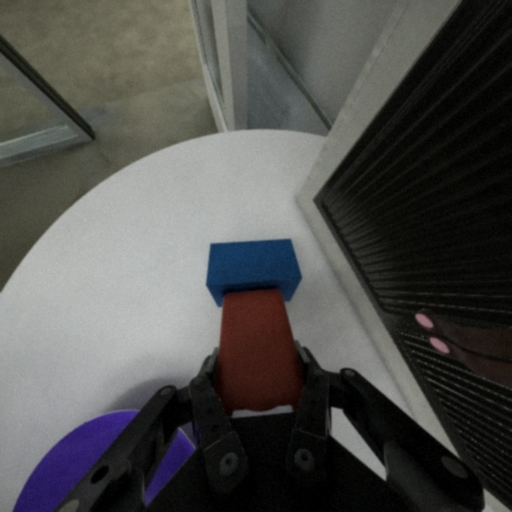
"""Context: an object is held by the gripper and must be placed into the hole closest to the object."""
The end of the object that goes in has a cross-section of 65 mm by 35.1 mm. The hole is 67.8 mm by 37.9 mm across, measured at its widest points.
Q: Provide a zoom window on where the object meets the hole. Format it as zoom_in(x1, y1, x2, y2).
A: zoom_in(140, 240, 330, 430)
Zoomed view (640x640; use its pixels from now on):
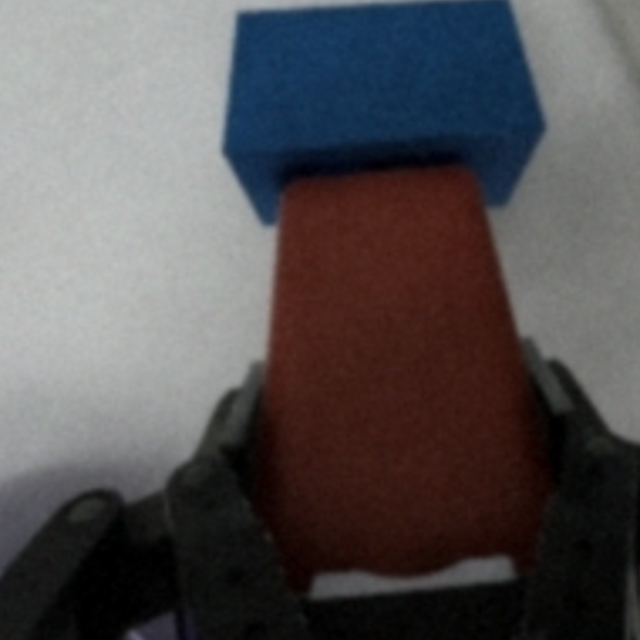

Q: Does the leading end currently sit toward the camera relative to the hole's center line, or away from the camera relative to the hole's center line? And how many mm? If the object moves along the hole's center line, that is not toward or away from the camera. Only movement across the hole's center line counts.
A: Hard to tell from this view: somewhere between 8 mm toward and 5 mm away. A closer look or another angle would help.

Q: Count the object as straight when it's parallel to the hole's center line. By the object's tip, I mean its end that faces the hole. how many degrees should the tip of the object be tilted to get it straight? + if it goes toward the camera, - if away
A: +14°

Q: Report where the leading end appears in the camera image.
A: [380, 193]

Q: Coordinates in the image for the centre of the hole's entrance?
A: [373, 180]

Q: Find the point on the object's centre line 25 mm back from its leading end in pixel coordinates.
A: [385, 262]

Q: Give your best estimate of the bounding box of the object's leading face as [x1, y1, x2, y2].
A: [289, 160, 466, 224]

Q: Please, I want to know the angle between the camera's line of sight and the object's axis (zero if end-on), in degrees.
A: 55 degrees

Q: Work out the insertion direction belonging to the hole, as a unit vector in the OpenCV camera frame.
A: [-0.09, -0.80, 0.59]

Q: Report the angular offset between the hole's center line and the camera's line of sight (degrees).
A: 67 degrees

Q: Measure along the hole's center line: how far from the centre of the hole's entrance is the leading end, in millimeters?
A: 7 mm

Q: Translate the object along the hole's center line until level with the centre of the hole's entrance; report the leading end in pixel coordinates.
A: [378, 175]
